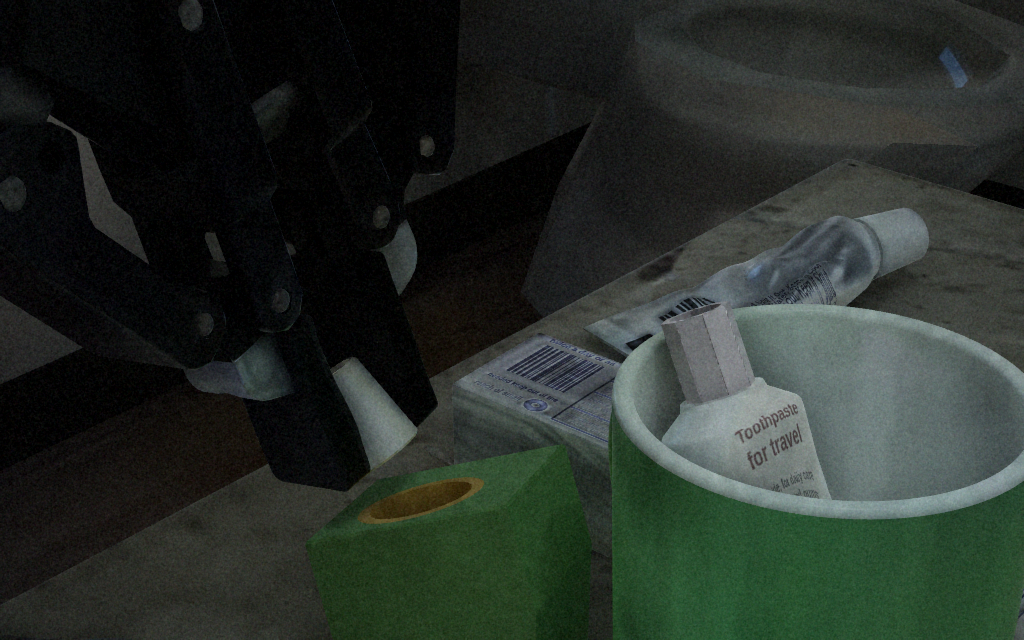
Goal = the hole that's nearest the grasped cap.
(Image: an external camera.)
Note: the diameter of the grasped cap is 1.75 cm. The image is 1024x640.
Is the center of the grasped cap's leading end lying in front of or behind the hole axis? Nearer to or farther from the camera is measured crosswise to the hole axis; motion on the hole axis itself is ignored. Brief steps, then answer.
Leading end at [383, 456], hole at [420, 500]
Gap along the axis ≈ 9.7 mm
Pushed straight in, it lands at [396, 502]
Its miss has a component of 4.0 px away from the viewer
Scale that way ≈ 1.12 px/mm
Offset = 4.0 / 1.12 = 3.6 mm
=> Behind
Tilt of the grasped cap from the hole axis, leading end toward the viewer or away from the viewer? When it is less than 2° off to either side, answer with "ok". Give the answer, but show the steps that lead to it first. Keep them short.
If it were straight, the grasped cap would be seen about 78° from end-on
It's seen about 82° from end-on
Its rear end leans 82 - 78 = 4° away from the viewer, so its leading end points toward the viewer
=> Toward
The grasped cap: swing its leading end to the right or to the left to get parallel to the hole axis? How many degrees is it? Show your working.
Leading end at [383, 456]
10 mm back along its center line: [353, 416]
If it were straight, that would be at [369, 408]
The difference has a component of 17.7 px to the left
At about 5.08 px/mm, that's 17.7 / 5.08 = 3.5 mm
Its rear end leans asin(3.5 / 10) = 20° that way, so its leading end points to the right
=> Left, 20°
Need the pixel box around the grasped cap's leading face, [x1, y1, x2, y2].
[348, 430, 418, 483]
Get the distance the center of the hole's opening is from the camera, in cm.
44.7 cm
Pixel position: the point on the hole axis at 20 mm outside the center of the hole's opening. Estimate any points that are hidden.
[393, 404]
